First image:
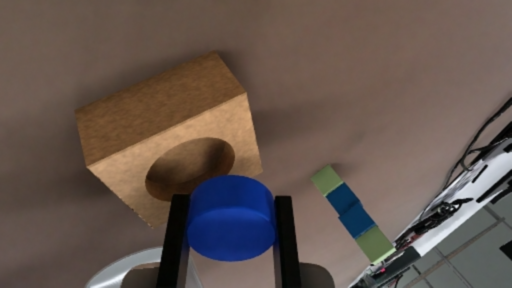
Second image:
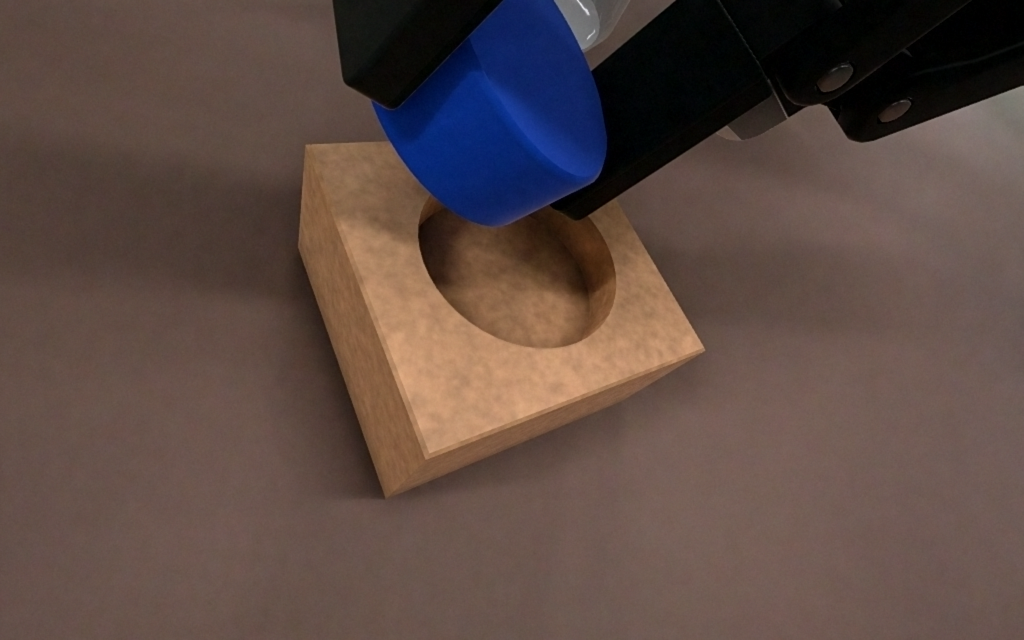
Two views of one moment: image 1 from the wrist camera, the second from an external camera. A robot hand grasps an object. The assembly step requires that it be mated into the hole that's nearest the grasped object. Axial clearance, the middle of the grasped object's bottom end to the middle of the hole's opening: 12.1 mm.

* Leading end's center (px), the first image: [232, 205]
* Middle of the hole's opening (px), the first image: [192, 171]
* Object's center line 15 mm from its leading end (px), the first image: [231, 233]
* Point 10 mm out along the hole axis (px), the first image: [201, 190]
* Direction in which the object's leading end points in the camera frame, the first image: [-0.03, -0.62, 0.78]
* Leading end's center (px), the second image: [460, 117]
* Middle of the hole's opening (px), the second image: [523, 251]
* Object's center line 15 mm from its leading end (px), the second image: [531, 67]
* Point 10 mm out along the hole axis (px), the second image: [547, 216]
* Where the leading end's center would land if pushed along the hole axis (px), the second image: [440, 168]
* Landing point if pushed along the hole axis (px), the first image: [221, 185]
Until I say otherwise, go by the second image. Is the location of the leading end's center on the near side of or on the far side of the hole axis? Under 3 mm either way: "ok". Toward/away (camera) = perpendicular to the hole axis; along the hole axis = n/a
Far side
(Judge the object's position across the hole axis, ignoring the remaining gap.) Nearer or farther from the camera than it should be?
farther
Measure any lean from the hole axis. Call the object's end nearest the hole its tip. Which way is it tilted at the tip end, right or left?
left
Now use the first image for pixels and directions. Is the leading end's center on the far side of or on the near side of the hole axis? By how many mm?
Far side, 19.9 mm
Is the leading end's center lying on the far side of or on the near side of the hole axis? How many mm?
Far side, 19.9 mm
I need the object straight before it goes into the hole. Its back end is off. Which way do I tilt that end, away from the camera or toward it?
Away from the camera.
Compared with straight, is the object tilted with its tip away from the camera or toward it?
It's tilted with its tip away from the camera.
